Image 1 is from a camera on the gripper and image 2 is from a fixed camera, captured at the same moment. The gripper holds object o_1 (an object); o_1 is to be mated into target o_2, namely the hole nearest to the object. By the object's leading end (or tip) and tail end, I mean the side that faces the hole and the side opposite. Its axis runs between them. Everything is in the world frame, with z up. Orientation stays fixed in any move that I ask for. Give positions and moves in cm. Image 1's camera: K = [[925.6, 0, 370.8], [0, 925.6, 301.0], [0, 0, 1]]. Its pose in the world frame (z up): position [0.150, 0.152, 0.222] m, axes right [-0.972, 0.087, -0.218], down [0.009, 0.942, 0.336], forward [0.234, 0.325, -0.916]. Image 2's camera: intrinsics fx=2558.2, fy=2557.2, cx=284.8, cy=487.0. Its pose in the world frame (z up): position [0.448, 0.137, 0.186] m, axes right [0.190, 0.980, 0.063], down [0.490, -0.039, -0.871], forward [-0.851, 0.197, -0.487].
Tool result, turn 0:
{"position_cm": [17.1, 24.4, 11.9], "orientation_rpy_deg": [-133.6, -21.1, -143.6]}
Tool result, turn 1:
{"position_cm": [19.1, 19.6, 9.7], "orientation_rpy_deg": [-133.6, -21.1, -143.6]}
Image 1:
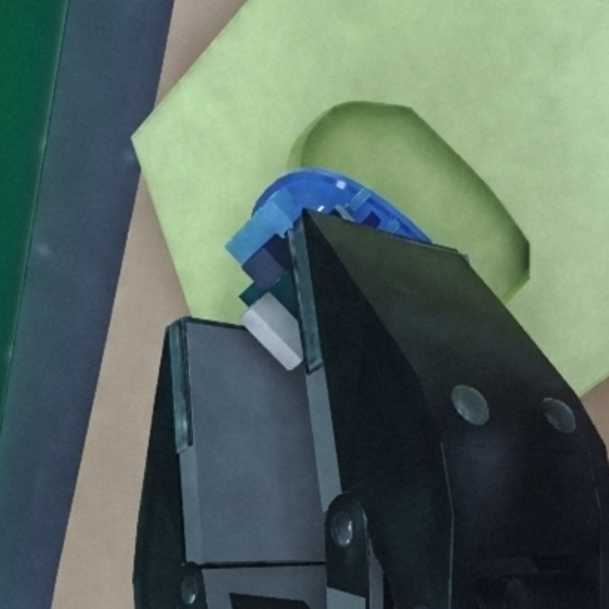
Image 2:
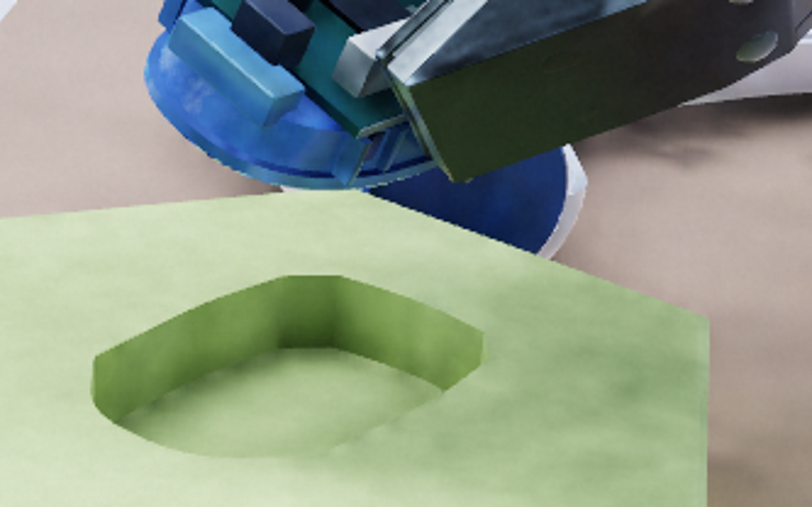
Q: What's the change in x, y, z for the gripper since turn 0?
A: [2.0, -4.8, -2.2]

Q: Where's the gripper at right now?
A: [19.1, 19.6, 9.7]

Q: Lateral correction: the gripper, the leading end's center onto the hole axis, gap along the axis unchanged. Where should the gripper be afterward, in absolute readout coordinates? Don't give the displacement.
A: [19.3, 19.4, 9.7]
